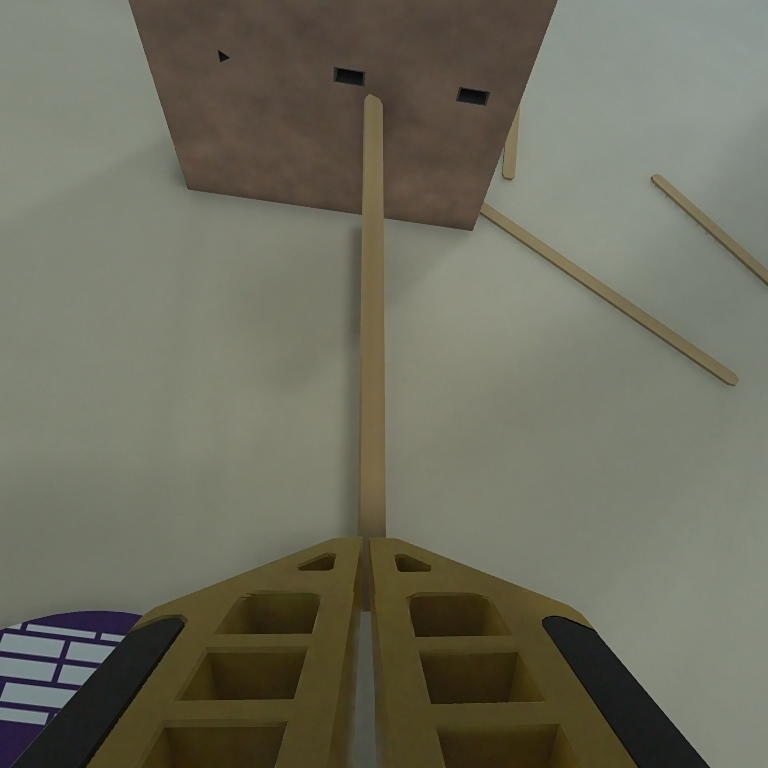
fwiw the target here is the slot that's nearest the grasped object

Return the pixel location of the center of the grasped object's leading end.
[373, 97]
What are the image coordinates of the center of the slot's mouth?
[349, 76]
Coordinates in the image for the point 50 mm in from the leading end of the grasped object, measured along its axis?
[372, 230]
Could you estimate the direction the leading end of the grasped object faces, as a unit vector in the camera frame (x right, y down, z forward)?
[-0.01, -0.91, 0.42]
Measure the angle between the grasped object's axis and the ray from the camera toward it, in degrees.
36 degrees
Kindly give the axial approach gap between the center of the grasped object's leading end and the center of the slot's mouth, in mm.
9 mm
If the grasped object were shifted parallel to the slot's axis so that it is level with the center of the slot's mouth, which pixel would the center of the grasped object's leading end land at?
[376, 79]
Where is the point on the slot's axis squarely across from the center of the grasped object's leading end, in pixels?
[345, 95]
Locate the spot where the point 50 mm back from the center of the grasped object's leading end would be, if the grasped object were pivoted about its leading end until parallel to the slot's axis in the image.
[353, 227]
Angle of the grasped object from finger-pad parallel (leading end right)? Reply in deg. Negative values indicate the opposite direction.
0
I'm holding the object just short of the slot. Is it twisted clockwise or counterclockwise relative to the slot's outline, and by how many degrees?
Clockwise, 21 degrees.
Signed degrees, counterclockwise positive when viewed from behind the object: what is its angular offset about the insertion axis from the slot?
-21
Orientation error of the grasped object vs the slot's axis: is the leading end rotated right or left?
left
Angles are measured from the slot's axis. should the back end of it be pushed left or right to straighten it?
left
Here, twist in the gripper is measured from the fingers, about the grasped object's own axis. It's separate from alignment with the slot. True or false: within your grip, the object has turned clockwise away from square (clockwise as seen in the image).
True
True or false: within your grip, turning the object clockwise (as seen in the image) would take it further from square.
True
